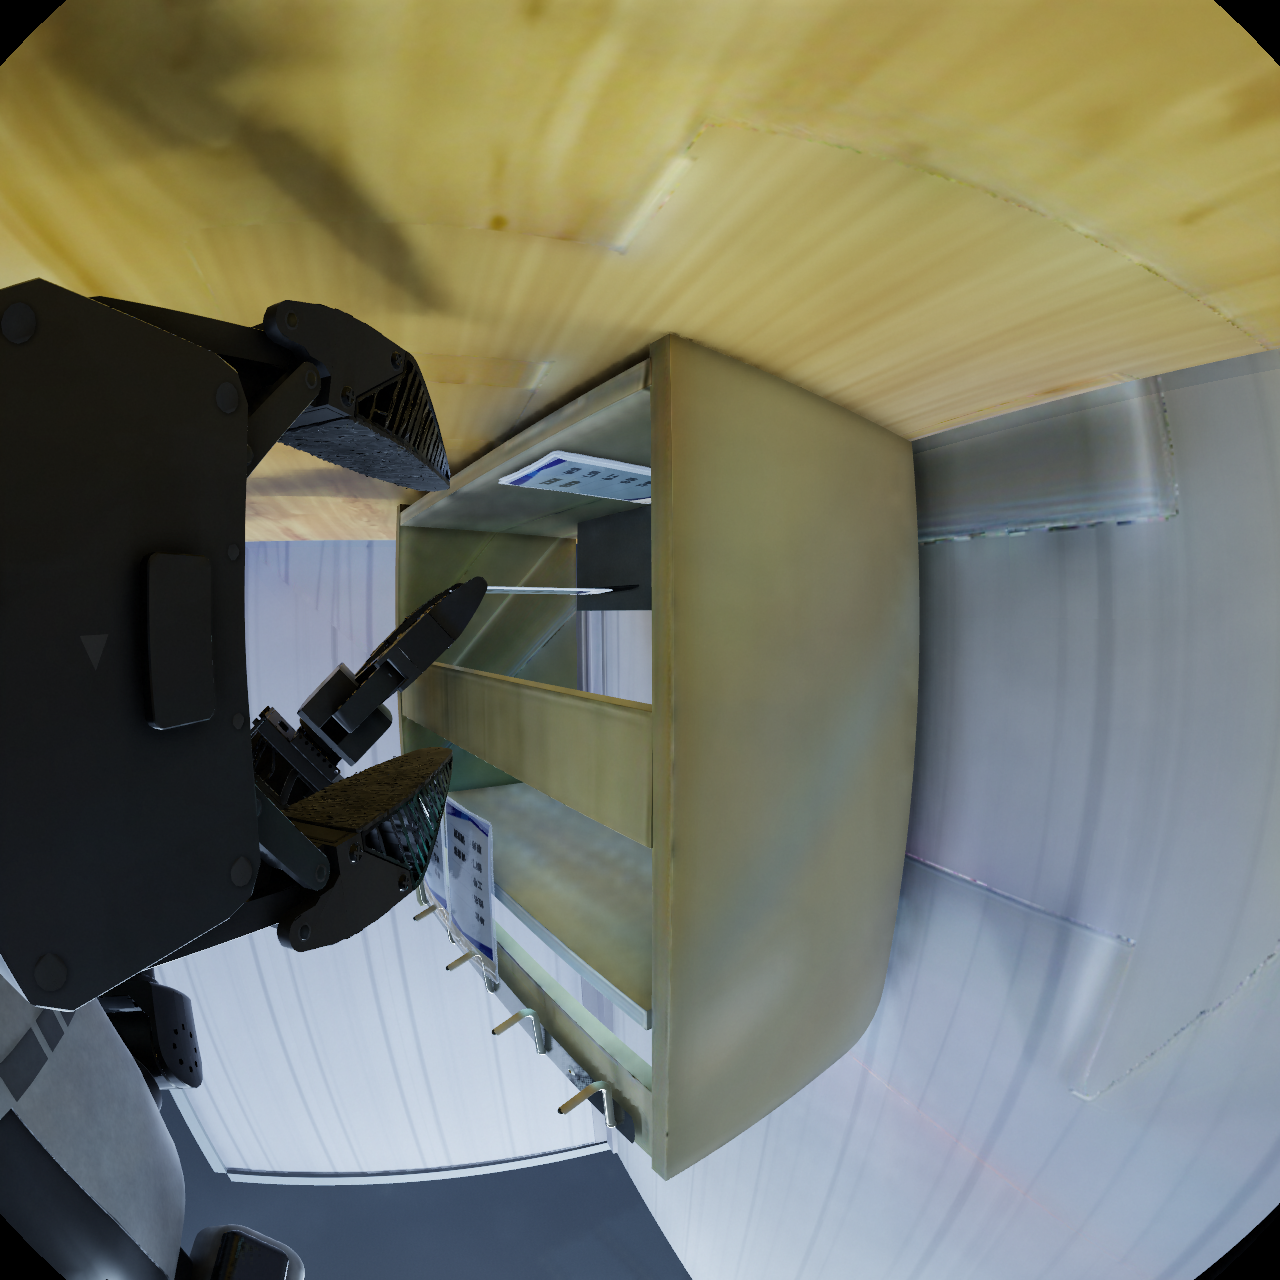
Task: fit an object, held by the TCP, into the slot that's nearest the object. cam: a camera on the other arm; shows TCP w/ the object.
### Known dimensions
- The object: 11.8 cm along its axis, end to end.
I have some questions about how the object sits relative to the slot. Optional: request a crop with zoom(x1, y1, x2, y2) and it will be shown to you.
zoom(400, 450, 670, 720)
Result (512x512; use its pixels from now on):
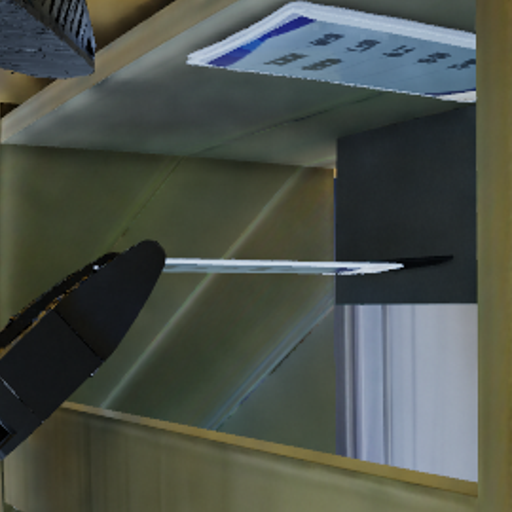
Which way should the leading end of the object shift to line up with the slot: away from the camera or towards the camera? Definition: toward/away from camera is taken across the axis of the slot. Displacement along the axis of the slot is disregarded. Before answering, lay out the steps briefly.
Leading end at (370, 270), slot at (401, 264)
Gap along the axis ≈ 5.7 mm
Pushed straight in, it lands at (381, 270)
Its miss has a component of 19.8 px away from the camera
Scale that way ≈ 1.25 px/mm
Offset = 19.8 / 1.25 = 15.8 mm
So: Towards
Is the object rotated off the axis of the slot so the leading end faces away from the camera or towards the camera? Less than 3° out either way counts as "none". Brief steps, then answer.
If it were straight, the object would be seen about 58° from end-on
It's seen about 67° from end-on
Its rear end leans 67 - 58 = 9° away from the camera, so its leading end points towards the camera
So: Towards
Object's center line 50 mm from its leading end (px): (263, 267)
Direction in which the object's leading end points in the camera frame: [0.89, -0.01, 0.46]
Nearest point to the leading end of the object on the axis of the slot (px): (390, 263)
